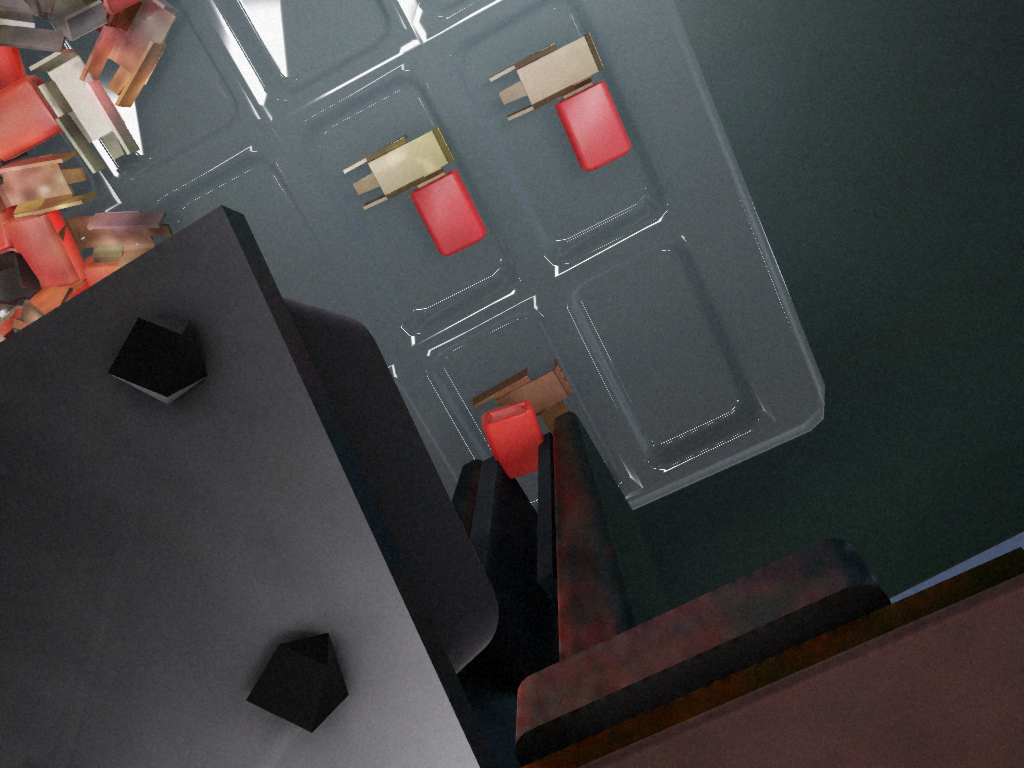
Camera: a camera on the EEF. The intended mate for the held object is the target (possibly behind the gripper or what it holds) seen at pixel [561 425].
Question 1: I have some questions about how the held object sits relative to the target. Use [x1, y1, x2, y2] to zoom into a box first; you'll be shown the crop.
[420, 280, 660, 520]
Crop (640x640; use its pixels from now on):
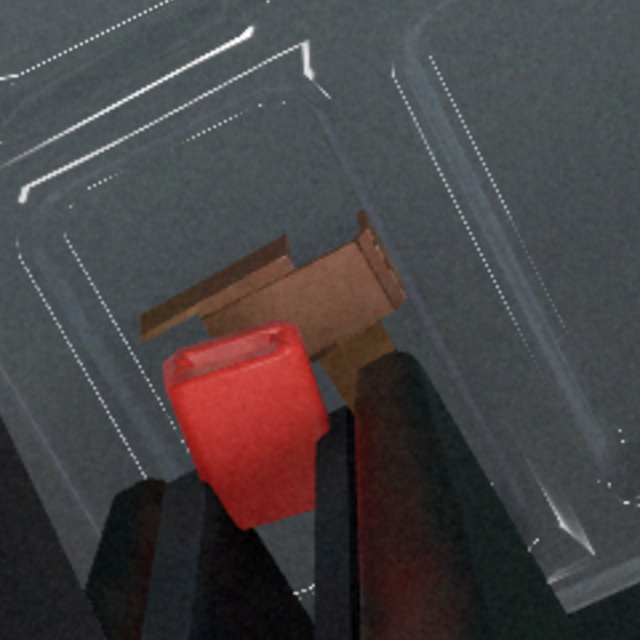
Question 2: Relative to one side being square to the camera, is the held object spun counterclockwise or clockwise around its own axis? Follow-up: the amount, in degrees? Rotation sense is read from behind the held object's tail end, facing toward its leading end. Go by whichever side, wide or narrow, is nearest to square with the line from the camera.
Counterclockwise, 9°
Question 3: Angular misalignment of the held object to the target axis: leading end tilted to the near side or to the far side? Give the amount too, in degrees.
Near side, 10°
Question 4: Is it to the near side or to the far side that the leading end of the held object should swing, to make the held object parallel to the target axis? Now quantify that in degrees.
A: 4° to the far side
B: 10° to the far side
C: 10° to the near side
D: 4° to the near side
B
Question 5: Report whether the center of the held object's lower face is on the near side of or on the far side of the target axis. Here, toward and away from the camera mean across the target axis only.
Near side
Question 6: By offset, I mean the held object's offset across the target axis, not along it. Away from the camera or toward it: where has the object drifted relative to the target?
Toward it
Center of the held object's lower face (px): (254, 406)
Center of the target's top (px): (376, 388)
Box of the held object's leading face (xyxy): [160, 310, 345, 499]
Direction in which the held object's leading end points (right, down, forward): [-0.09, -0.51, 0.85]
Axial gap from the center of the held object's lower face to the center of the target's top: 10.2 mm
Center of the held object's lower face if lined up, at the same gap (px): (391, 458)
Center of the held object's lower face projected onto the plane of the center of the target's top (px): (248, 340)
